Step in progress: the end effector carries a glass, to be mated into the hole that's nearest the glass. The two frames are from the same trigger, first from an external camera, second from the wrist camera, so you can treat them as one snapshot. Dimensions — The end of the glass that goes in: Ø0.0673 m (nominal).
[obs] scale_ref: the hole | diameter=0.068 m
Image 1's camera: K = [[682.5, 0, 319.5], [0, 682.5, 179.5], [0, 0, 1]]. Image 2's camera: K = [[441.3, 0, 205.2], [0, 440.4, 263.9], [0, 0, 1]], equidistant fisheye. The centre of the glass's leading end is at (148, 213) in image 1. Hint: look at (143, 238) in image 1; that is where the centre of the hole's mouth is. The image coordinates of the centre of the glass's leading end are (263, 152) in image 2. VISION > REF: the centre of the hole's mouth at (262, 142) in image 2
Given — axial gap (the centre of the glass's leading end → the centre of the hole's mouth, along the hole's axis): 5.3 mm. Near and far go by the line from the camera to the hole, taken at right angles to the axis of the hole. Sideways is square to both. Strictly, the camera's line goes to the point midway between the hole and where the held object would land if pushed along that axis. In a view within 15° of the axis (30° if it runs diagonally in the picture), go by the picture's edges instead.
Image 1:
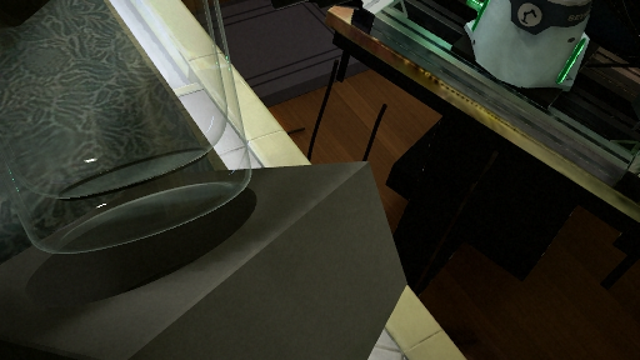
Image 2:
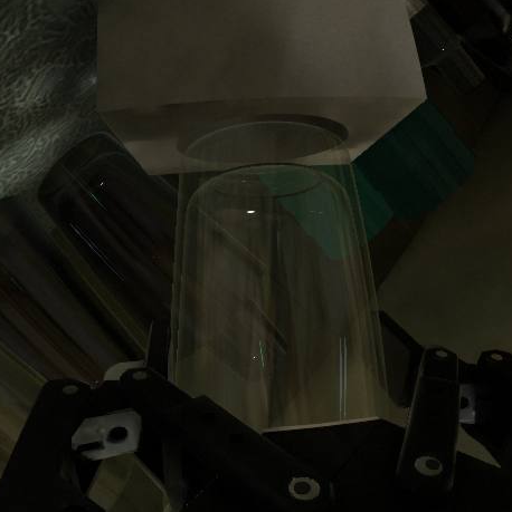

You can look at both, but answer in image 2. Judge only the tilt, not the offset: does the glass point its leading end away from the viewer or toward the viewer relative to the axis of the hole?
Away

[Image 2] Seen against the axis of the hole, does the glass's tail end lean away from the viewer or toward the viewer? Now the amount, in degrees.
Toward, 7°

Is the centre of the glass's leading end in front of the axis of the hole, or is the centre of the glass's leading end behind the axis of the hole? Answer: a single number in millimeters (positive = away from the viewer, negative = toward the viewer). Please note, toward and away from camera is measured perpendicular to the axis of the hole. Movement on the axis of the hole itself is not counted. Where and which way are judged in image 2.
-4.9

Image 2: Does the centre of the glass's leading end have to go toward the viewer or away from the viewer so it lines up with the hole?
Away

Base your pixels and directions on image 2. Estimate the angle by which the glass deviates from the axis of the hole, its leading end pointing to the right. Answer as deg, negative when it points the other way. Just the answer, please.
0
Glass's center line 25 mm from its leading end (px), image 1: (120, 130)
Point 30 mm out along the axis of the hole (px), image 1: (100, 141)
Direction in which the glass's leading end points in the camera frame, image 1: [0.25, 0.94, 0.22]
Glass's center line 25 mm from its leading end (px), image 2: (268, 215)
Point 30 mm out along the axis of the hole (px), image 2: (268, 217)
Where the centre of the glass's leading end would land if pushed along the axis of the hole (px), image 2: (262, 139)
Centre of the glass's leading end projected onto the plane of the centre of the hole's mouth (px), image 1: (155, 229)

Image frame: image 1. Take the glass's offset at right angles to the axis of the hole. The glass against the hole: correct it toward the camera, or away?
toward the camera
